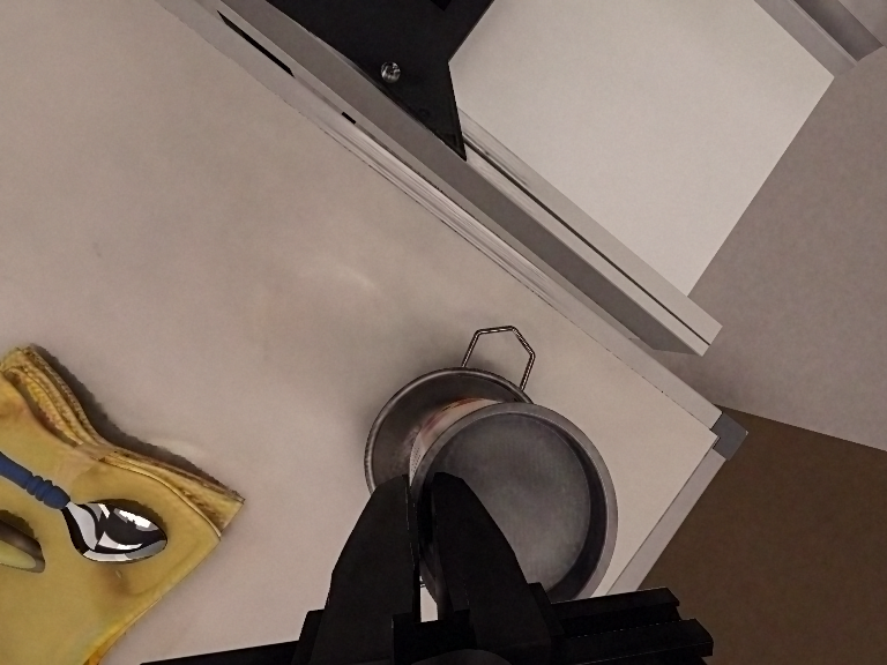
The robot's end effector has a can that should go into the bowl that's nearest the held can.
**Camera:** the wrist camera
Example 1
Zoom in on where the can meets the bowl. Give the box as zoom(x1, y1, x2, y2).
zoom(330, 280, 660, 610)
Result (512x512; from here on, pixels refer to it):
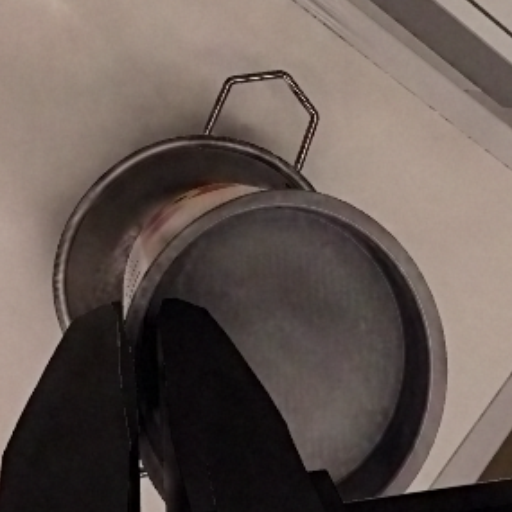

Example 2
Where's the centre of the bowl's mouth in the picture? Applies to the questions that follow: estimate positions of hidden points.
(201, 279)

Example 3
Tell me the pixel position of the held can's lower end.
(225, 287)

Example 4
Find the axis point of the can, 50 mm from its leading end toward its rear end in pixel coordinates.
(279, 351)

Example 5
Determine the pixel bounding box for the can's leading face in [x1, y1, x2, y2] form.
[123, 183, 322, 398]

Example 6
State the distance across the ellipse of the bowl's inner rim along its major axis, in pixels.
269 px

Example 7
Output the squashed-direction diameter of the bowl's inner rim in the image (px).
255 px

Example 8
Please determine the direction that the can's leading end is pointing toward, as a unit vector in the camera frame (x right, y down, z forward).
[-0.12, 0.16, 0.98]

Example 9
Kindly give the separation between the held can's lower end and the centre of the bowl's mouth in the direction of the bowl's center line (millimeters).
13 mm

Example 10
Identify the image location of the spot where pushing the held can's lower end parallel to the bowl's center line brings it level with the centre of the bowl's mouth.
(218, 269)

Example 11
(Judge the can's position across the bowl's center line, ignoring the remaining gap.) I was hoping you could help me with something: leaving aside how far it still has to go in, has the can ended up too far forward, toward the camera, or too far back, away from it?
forward

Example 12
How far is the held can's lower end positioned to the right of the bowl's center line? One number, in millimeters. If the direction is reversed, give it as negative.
7

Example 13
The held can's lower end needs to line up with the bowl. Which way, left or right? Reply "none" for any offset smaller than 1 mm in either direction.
Left

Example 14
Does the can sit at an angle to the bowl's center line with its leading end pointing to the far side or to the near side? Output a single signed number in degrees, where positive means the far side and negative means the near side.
10

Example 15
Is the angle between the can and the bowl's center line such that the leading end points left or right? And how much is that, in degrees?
Left, 6°

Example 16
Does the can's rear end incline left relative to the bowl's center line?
No
